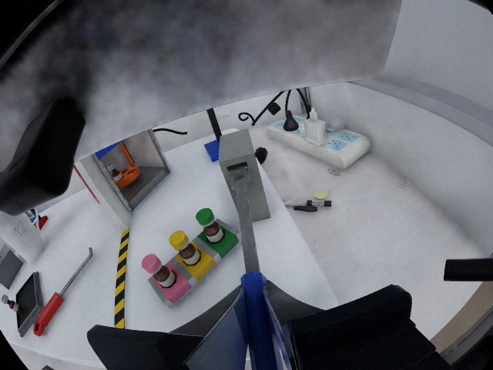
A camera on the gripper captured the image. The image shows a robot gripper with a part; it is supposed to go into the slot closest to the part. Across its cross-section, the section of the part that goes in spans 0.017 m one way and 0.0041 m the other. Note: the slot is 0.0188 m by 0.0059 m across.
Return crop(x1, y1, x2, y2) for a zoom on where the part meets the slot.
crop(190, 120, 290, 220)
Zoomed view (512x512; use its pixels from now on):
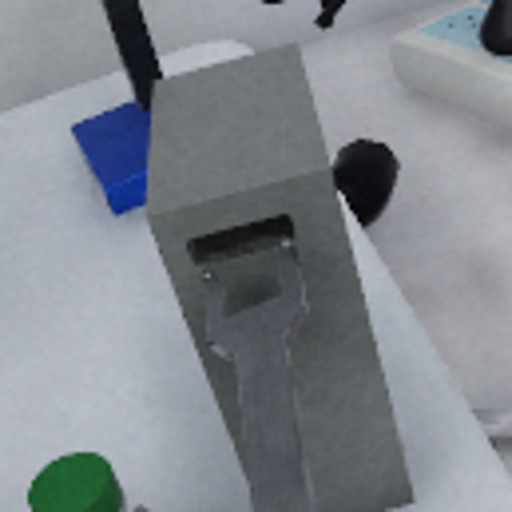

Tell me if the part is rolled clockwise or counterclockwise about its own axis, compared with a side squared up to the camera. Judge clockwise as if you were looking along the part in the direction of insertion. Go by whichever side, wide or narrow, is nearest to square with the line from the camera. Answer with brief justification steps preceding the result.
Across its leading end, its midline runs from [202, 275] to [293, 238]
Square to the camera, that would run from [198, 264] to [296, 250]
So it's rolled about 18° counterclockwise
Final answer: counterclockwise

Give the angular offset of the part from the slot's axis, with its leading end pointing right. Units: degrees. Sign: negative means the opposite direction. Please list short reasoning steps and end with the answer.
Leading end at [247, 257]
50 mm back along its center line: [278, 480]
If it were straight, that would be at [268, 457]
The difference has a component of 8.1 px right
At about 7.51 px/mm, that's 8.1 / 7.51 = 1.1 mm
Its back end leans asin(1.1 / 50) = 1° that way, so its leading end points left
Final answer: -1

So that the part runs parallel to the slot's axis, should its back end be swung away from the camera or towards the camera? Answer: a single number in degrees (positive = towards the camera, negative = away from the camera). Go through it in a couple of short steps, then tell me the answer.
Leading end at [247, 257]
50 mm back along its center line: [278, 480]
If it were straight, that would be at [268, 457]
The difference has a component of 24.6 px away from the camera
At about 5.45 px/mm, that's 24.6 / 5.45 = 4.5 mm
Its back end leans asin(4.5 / 50) = 5° that way, so its leading end points towards the camera
Final answer: 5

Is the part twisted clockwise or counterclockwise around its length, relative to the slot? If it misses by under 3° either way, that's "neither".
counterclockwise
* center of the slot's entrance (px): [241, 240]
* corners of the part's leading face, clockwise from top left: [197, 268], [289, 230], [297, 246], [207, 283]
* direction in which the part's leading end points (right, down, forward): [-0.11, -0.65, 0.75]
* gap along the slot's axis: 2.0 mm
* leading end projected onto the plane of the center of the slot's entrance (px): [246, 251]
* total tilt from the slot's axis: 5°
